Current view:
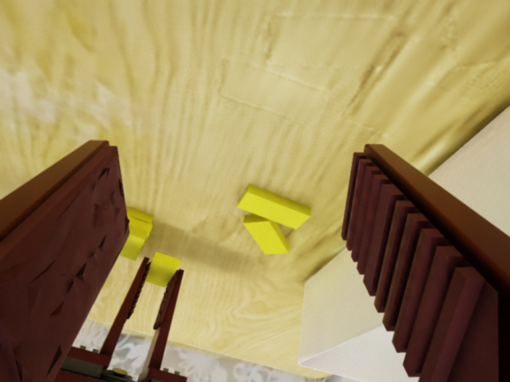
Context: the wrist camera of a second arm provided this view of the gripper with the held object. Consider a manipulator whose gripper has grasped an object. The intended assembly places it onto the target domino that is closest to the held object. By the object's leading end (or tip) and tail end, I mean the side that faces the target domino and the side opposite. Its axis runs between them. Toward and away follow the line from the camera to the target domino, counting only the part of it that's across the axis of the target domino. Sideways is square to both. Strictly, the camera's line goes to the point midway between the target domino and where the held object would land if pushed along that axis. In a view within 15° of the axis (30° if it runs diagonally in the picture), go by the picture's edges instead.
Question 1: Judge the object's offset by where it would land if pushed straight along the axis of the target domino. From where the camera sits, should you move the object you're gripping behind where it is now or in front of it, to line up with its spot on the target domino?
In front
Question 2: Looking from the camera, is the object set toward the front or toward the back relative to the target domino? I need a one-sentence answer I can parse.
It is set toward the back.
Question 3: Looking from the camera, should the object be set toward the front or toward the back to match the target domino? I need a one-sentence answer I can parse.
It should be set toward the front.
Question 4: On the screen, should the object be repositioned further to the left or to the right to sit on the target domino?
It should be repositioned further to the left.
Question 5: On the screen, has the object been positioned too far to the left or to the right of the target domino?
It has been positioned too far to the right.
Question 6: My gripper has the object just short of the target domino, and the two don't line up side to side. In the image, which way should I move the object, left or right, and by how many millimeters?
Left, 30.9 mm
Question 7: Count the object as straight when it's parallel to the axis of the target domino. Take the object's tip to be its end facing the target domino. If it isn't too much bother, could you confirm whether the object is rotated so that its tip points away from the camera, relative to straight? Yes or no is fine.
Yes
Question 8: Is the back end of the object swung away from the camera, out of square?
No
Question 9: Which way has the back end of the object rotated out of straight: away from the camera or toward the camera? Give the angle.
Toward the camera, 2°
